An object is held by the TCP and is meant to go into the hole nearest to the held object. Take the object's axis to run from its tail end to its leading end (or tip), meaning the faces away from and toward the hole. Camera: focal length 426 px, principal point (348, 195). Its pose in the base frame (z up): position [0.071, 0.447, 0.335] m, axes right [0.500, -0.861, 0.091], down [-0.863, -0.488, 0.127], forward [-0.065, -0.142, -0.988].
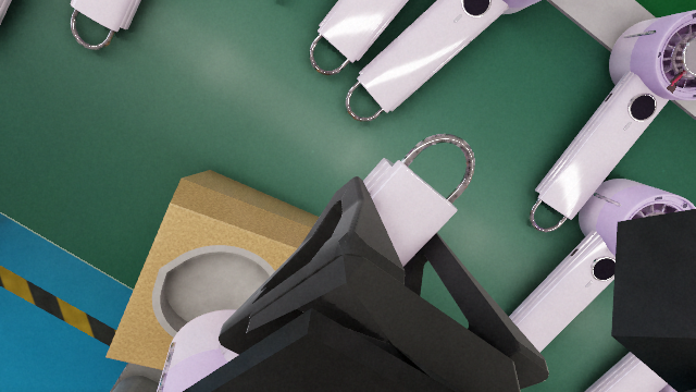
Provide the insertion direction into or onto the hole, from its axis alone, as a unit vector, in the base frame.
[0.18, 0.23, -0.96]

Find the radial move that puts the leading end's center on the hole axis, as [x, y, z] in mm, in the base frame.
[5.8, 11.3, 3.8]

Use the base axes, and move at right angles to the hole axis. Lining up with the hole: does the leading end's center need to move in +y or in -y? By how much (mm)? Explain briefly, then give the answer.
Move right ≈ -8.6 mm, along [0.38, -0.91, -0.15]
Move away from the camera ≈ -10.0 mm, along [-0.91, -0.34, -0.25]
y: -8.6 × -0.91 + -10.0 × -0.34 = 11.2 mm
Answer: +y, 11.2 mm

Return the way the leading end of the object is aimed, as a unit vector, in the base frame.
[0.21, 0.21, -0.95]

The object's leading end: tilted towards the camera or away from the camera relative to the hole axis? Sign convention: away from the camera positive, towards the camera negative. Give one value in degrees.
-1

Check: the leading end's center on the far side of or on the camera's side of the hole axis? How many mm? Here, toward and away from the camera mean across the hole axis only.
far side, 10.0 mm

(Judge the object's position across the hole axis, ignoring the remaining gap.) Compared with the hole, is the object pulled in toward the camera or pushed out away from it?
Pushed out
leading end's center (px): (229, 353)
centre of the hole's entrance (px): (219, 300)
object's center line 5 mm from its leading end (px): (228, 360)
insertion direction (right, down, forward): [-0.19, -0.39, 0.90]
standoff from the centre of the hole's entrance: 34.8 mm
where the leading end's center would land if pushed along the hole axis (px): (232, 314)
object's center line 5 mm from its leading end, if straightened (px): (228, 360)
